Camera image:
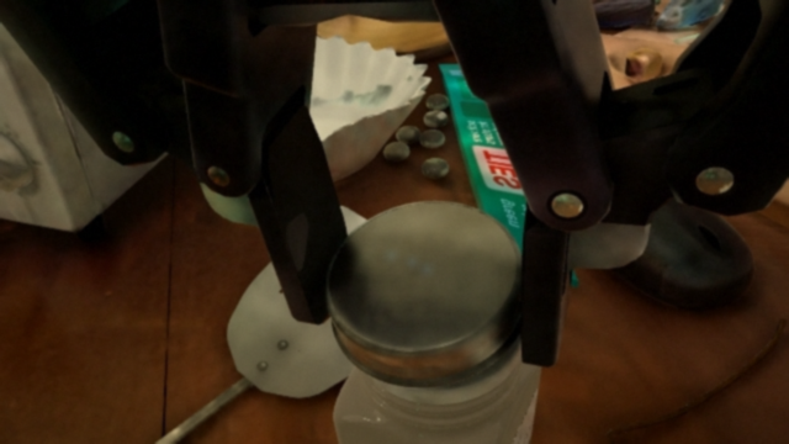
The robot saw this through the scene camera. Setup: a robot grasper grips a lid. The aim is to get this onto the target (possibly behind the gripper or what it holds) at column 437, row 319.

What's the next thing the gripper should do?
Swing the lid's rear end 6 degrees to the right and 7 degrees away from the viewer, pivoting on its leading end. Shift the lid 2 mm to the right. Then slide it straight on.
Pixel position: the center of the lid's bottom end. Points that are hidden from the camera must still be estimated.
(428, 300)
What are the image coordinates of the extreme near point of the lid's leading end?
(432, 389)
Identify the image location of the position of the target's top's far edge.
(434, 262)
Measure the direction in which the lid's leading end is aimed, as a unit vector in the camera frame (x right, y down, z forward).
[0.18, 0.70, 0.69]
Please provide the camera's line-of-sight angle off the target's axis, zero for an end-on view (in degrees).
43
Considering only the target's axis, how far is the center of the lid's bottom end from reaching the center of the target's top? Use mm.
6 mm
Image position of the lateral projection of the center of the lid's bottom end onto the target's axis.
(436, 301)
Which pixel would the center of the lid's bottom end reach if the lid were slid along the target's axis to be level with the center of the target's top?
(428, 318)
